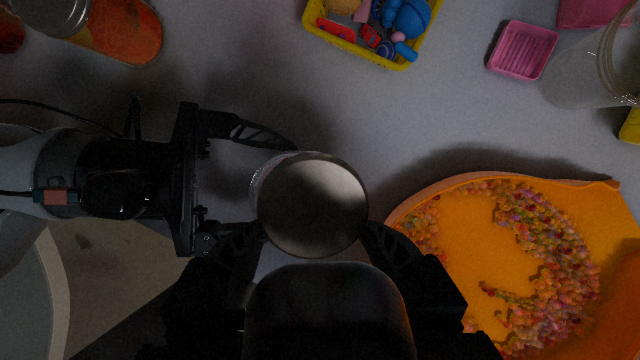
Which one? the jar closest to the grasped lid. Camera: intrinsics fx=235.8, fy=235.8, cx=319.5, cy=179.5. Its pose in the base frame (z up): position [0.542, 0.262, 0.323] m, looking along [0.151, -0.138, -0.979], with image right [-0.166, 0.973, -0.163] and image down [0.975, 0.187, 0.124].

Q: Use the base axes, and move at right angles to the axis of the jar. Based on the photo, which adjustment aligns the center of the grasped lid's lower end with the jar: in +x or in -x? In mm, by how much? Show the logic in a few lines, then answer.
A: Move right ≈ -22.9 mm, along [-0.17, 0.99, 0.00]
Move down in the image ≈ -1.0 mm, along [0.99, 0.17, 0.00]
x: -22.9 × -0.17 + -1.0 × 0.99 = 2.9 mm
=> 2.9 mm +x
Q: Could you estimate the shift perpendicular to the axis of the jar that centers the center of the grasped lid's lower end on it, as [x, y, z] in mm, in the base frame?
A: [2.8, -22.7, 0.0]
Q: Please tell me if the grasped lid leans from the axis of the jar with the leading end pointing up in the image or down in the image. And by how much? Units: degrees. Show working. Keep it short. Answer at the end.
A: Leading end at (313, 206)
10 mm back along its center line: (313, 211)
If it were straight, that would be at (310, 209)
The difference has a component of 2.2 px down in the image
At about 1.32 px/mm, that's 2.2 / 1.32 = 1.7 mm
Its rear end leans asin(1.7 / 10) = 10° that way, so its leading end points up in the image
=> 10 degrees up
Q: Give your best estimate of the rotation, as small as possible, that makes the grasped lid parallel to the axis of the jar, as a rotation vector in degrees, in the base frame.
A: [14, -7, 0]
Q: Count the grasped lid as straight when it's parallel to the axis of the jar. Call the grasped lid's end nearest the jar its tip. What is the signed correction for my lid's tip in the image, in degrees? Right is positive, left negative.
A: 12°
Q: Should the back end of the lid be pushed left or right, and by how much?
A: Left, 12°
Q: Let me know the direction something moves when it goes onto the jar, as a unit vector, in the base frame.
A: [0.00, 0.00, -1.00]
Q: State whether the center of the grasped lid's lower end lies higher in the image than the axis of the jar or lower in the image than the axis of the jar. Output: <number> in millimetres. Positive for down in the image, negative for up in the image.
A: 1.0
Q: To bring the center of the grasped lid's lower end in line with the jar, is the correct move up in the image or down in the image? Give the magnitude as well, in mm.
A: 1.0 mm up
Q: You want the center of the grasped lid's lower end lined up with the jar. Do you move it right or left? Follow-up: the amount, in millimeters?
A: 22.9 mm left
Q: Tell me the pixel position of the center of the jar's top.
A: (291, 199)
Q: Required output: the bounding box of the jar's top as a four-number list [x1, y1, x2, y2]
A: [247, 151, 339, 244]
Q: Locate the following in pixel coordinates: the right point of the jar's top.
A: (339, 200)
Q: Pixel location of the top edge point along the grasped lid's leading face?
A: (313, 152)
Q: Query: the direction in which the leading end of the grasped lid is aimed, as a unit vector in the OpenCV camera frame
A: [-0.05, -0.29, 0.96]
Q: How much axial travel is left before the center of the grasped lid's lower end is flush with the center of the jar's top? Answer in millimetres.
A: Hard to tell from this far: about 11 to 33 mm. A closer look would settle it.
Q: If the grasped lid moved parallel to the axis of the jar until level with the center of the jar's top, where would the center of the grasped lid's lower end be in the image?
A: (317, 201)
